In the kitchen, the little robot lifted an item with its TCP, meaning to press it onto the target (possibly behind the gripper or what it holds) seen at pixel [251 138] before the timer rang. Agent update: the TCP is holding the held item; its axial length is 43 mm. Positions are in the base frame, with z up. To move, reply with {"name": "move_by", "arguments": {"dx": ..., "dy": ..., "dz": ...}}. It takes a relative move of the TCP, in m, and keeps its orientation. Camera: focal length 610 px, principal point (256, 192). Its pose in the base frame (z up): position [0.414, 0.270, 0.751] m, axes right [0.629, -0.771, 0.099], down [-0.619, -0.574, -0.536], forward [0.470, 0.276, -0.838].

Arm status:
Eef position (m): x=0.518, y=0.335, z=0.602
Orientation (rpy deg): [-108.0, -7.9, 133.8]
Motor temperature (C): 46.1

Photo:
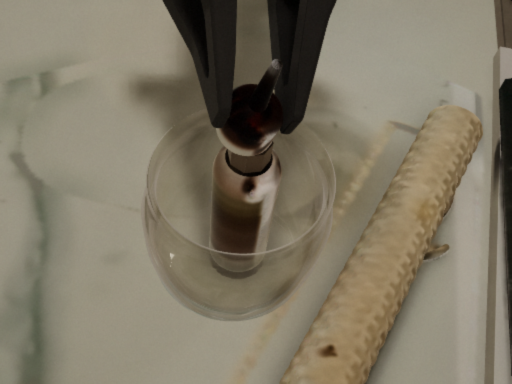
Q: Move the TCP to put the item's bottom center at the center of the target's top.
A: {"name": "move_by", "arguments": {"dx": 0.002, "dy": -0.002, "dz": -0.004}}
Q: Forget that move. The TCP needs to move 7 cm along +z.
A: {"name": "move_by", "arguments": {"dx": 0.000, "dy": 0.000, "dz": 0.070}}
